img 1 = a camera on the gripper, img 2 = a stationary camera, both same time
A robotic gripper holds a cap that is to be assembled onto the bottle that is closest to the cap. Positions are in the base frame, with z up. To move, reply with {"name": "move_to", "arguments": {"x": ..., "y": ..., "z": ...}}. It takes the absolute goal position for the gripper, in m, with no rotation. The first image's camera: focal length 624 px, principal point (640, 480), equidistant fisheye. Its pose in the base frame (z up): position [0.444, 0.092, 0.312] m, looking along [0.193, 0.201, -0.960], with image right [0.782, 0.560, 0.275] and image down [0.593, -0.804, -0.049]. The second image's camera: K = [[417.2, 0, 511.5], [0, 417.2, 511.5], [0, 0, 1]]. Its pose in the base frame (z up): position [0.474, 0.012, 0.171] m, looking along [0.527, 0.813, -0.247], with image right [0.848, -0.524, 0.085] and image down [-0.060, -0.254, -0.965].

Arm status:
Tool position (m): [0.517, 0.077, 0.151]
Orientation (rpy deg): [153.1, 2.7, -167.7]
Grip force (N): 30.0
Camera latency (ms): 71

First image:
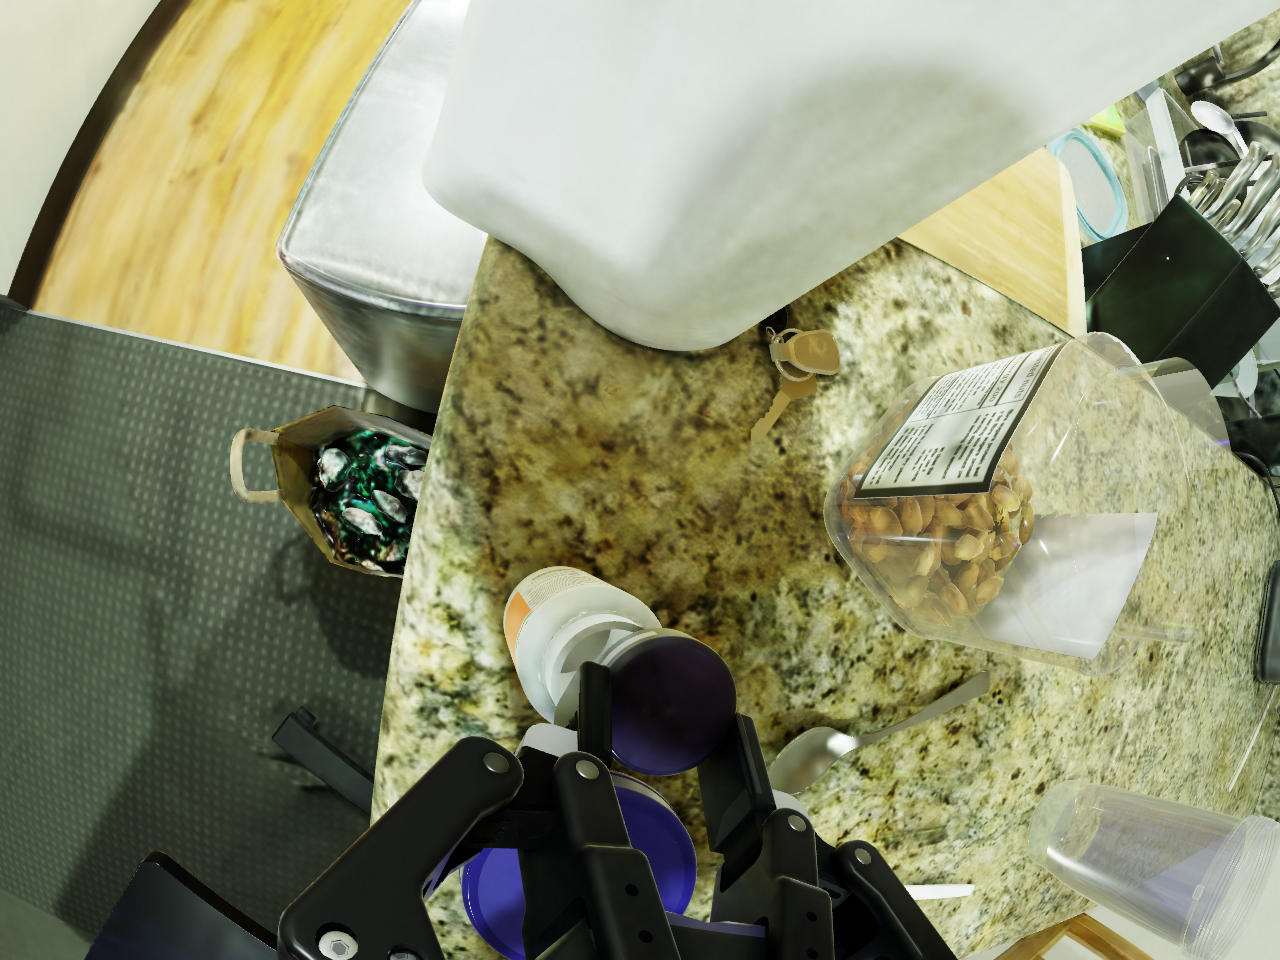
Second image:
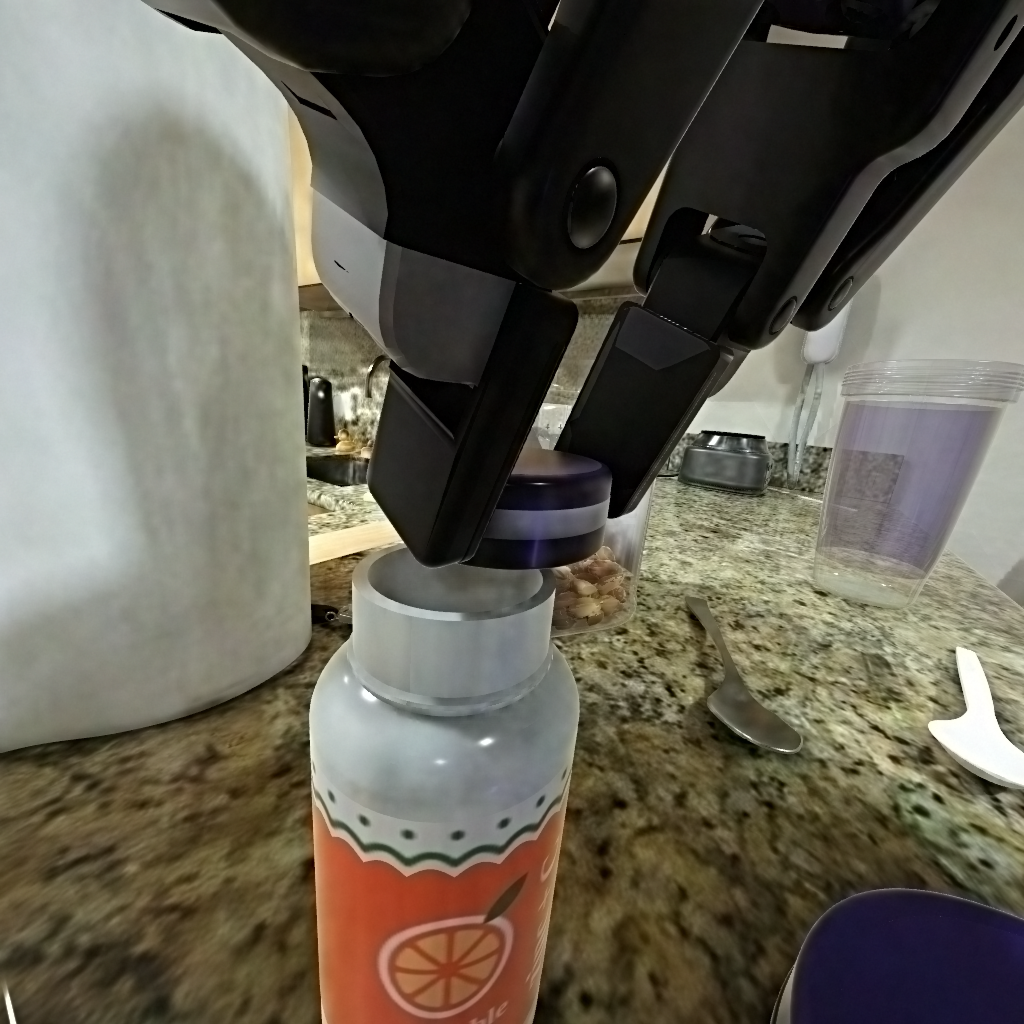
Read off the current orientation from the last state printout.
[153.1, 2.7, -167.7]

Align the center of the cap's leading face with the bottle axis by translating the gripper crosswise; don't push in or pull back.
{"name": "move_to", "arguments": {"x": 0.506, "y": 0.073, "z": 0.151}}
